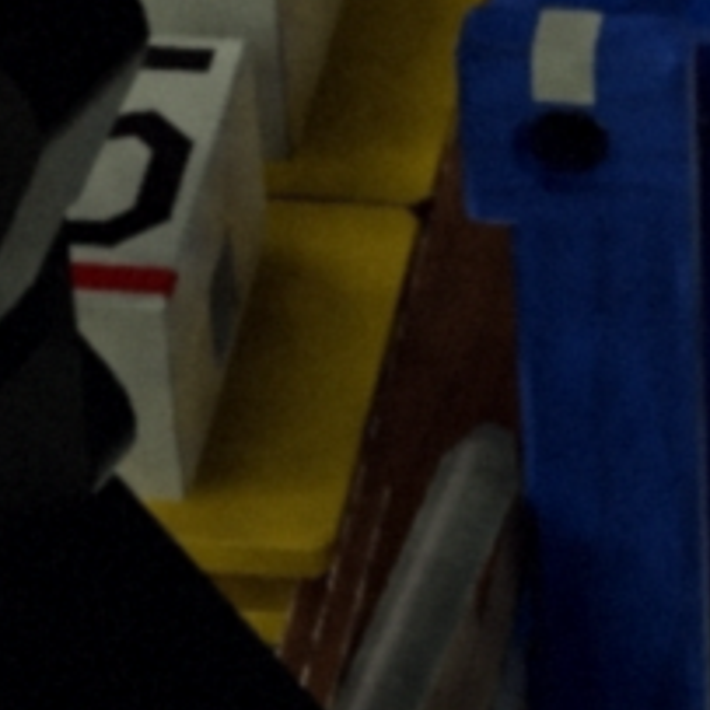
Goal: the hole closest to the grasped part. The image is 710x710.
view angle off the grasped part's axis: 54.4 deg
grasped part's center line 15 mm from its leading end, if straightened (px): (462, 567)
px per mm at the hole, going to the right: 12.2
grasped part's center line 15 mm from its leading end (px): (431, 585)
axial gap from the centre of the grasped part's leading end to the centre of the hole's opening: 39.0 mm
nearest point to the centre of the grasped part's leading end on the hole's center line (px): (486, 464)
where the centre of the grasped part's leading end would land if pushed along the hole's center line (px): (576, 120)
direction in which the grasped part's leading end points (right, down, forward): [0.29, -0.72, 0.63]
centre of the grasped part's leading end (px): (496, 434)

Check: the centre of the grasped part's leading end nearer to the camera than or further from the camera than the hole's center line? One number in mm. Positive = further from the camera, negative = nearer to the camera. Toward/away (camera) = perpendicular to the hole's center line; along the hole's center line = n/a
-3.3

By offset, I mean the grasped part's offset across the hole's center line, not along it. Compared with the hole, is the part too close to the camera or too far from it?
Too close
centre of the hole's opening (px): (566, 150)

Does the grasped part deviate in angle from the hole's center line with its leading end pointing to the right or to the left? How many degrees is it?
7.4 deg right

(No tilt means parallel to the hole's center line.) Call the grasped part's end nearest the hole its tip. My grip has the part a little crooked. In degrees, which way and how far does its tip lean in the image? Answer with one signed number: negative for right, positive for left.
-7.4°

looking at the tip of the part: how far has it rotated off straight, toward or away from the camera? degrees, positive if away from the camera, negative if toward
-11.5°
